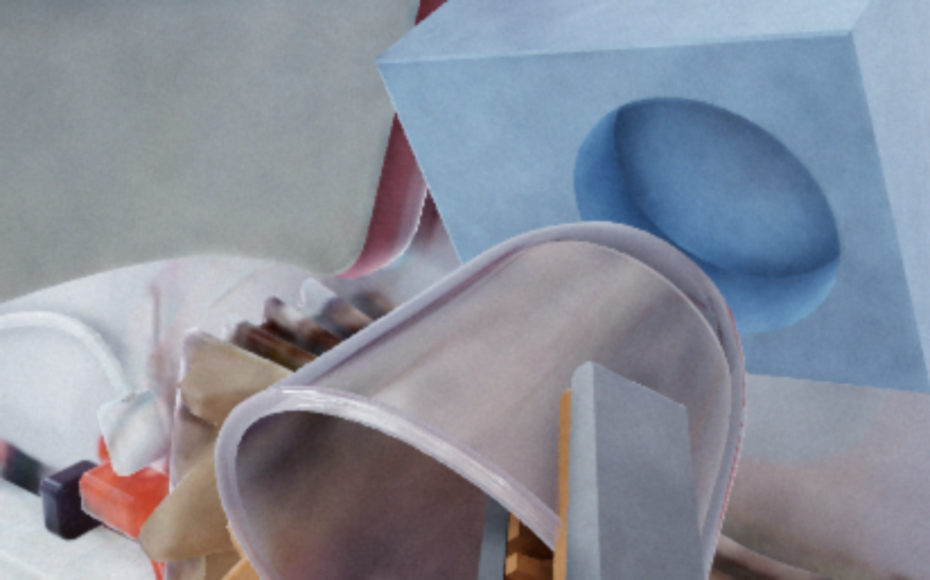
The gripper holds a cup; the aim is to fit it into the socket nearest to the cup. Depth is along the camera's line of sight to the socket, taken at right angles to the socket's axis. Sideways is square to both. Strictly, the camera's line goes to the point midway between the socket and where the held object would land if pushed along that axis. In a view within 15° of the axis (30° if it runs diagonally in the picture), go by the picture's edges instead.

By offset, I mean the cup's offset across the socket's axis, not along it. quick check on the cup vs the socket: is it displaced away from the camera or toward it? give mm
toward the camera, 5.2 mm
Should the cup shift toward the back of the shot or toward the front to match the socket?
Toward the back
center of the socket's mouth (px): [699, 221]
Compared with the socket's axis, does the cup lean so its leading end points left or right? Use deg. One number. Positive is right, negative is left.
1
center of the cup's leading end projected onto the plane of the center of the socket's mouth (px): [709, 204]
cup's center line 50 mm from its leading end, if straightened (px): [480, 542]
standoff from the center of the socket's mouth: 33.2 mm
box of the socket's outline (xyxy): [574, 97, 839, 332]
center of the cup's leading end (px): [634, 314]
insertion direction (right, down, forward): [0.46, -0.52, 0.72]
